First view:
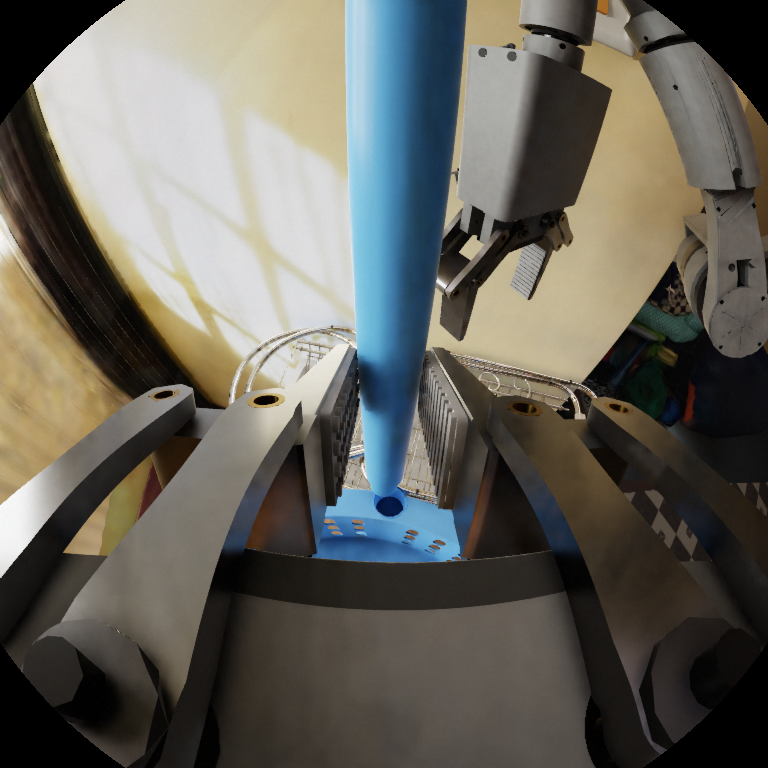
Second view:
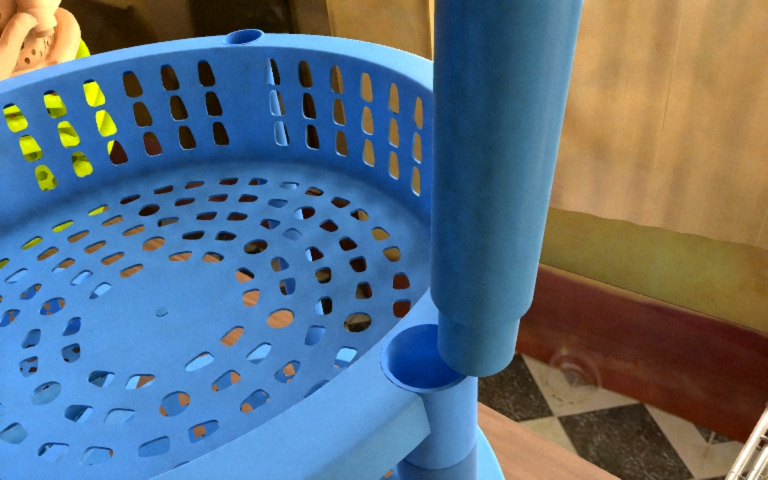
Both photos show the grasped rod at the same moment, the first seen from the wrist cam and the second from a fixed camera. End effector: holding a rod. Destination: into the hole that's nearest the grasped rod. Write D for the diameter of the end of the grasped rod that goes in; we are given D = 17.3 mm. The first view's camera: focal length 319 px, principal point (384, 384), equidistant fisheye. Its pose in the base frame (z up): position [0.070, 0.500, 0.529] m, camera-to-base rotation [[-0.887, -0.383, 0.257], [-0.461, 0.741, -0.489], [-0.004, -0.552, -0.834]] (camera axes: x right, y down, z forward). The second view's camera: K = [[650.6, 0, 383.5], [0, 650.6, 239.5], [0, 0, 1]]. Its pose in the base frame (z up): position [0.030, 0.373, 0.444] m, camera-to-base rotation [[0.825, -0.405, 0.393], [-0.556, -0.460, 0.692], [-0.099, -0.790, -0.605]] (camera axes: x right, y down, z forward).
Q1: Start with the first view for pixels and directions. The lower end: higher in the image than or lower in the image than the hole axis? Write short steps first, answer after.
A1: Lower end at (384, 484), hole at (390, 501)
Gap along the axis ≈ 3.2 mm
Pushed straight in, it lands at (384, 485)
Its miss has a component of 15.8 px up in the image
Scale that way ≈ 1.51 px/mm
Offset = 15.8 / 1.51 = 10.5 mm
Answer: Higher

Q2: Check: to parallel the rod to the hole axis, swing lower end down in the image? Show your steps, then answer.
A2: Lower end at (384, 484)
50 mm back along its center line: (385, 448)
If it were straight, that would be at (383, 457)
The difference has a component of 8.3 px up in the image
At about 1.91 px/mm, that's 8.3 / 1.91 = 4.3 mm
Its rear end leans asin(4.3 / 50) = 5° that way, so its lower end points down in the image
Answer: No

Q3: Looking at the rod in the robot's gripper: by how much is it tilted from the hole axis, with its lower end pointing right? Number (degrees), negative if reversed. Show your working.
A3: Lower end at (384, 484)
50 mm back along its center line: (385, 448)
If it were straight, that would be at (383, 457)
The difference has a component of 2.3 px right
At about 2.06 px/mm, that's 2.3 / 2.06 = 1.1 mm
Its rear end leans asin(1.1 / 50) = 1° that way, so its lower end points left
Answer: -1
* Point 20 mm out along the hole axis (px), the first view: (390, 494)
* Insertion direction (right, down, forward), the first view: [0.00, 0.55, 0.83]
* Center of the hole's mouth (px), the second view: (427, 354)
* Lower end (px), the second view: (475, 347)
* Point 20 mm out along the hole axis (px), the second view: (422, 290)
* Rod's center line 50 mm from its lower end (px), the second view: (492, 163)
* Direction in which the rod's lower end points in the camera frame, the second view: [0.03, 0.75, 0.66]
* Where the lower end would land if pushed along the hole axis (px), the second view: (475, 357)

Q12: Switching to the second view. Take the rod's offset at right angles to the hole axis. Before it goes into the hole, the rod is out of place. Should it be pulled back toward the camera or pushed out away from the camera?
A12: Pushed out

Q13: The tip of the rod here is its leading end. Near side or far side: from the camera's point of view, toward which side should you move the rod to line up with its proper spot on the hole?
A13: Far side
